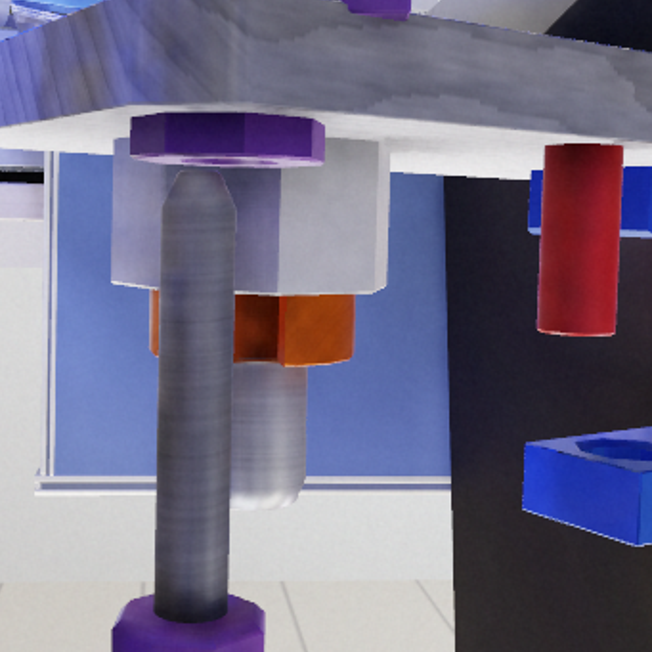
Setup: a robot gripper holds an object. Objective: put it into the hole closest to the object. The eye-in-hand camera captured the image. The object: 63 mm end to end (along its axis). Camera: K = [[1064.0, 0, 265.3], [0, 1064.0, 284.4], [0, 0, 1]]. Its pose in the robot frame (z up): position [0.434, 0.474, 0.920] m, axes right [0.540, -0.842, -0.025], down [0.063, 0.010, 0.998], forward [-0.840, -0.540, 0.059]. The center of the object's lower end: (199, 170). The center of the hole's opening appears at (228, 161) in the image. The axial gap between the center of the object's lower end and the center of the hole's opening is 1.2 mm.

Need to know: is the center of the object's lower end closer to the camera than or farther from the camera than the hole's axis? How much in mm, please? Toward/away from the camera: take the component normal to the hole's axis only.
Hard to tell from this view: probably between 14.0 mm closer and 1.0 mm farther. I'd look again from closer, or from another side.
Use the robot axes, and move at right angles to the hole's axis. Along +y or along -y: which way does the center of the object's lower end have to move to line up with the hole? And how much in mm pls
-y, 5.7 mm
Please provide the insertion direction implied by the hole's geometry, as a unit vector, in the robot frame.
[0.00, 0.00, -1.00]
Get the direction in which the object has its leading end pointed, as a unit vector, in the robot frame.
[-0.02, -0.01, -1.00]
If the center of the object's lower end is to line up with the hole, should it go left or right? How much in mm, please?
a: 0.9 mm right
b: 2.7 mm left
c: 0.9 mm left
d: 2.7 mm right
d
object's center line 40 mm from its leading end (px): (191, 596)
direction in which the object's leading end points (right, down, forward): [0.02, -1.00, -0.04]
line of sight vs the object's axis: 86 degrees
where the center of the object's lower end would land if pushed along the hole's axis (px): (199, 157)
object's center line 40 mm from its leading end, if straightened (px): (190, 593)
